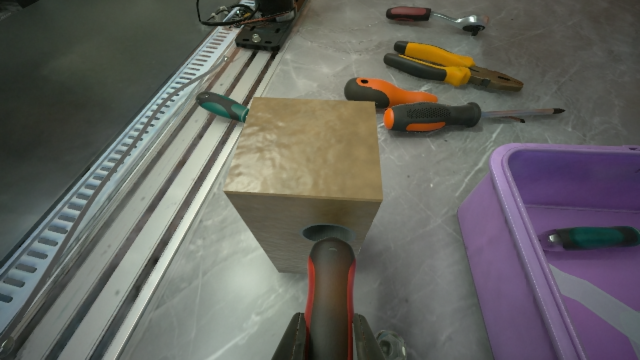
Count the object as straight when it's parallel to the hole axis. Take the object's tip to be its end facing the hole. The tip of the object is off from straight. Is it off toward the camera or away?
toward

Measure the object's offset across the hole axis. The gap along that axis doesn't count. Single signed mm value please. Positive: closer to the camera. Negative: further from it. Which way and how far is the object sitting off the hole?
2

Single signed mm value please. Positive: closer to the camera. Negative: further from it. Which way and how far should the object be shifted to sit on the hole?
-2

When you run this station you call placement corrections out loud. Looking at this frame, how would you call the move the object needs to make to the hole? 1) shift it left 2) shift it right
1

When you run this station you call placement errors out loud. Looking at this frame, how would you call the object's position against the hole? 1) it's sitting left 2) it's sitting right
2

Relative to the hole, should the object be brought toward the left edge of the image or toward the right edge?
It should be brought toward the left edge.
